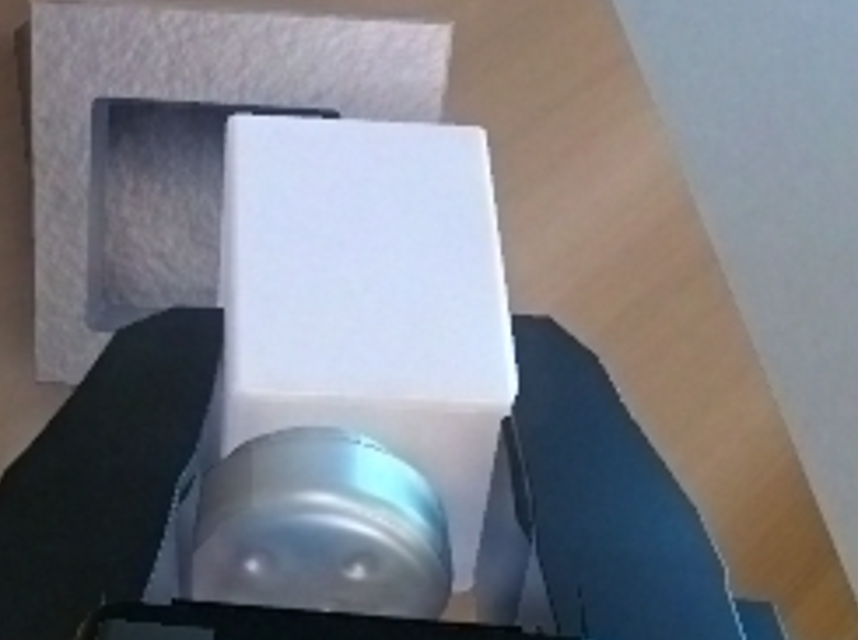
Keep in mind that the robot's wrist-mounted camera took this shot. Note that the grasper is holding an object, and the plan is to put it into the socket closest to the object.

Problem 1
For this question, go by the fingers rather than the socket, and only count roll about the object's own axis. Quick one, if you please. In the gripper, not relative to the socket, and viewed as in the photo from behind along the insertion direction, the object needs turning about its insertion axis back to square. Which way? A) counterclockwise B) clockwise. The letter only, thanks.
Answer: A
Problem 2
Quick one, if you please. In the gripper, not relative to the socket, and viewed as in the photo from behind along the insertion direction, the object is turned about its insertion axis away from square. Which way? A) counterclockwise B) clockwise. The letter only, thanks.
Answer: B
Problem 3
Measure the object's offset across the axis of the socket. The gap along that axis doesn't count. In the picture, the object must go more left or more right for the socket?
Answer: More left
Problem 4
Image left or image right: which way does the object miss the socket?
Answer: Image right
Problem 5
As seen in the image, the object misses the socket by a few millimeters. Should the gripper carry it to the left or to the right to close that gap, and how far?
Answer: To the left, 20 mm
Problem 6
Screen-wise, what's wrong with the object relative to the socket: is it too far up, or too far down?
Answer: It's too far up on the screen.
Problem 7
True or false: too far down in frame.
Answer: False
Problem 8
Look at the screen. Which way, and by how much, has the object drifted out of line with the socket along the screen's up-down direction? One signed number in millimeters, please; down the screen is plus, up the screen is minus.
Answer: -2 mm
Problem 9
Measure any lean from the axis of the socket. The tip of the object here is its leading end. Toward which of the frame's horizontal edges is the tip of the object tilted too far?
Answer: Toward the top edge
